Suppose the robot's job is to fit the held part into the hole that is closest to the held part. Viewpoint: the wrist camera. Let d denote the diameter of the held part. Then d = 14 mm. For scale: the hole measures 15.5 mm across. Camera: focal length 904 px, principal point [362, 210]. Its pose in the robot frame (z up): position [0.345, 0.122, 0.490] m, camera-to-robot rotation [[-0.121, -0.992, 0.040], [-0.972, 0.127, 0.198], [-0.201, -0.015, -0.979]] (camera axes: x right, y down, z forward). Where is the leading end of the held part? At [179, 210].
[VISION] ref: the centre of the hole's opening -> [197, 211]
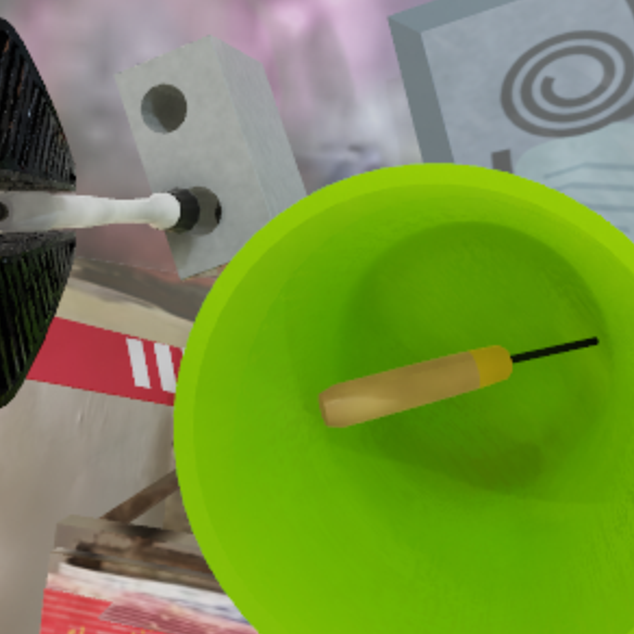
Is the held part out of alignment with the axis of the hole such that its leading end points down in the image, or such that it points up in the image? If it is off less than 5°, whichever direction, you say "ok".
ok
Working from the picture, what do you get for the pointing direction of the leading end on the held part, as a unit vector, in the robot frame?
[0.02, 0.01, -1.00]
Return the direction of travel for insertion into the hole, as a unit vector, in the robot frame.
[0.00, 0.00, -1.00]
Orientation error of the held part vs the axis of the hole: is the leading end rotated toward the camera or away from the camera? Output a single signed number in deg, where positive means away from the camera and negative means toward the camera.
1
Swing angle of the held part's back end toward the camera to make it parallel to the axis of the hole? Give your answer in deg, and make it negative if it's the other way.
-1
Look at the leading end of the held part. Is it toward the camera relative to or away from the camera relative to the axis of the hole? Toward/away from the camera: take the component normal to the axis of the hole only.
Away
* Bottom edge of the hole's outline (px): [196, 237]
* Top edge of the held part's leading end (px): [180, 187]
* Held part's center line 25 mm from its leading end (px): [145, 211]
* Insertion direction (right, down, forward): [0.20, 0.01, 0.98]
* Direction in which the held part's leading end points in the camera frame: [0.18, 0.00, 0.98]
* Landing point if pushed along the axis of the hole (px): [184, 210]
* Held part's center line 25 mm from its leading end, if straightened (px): [144, 209]
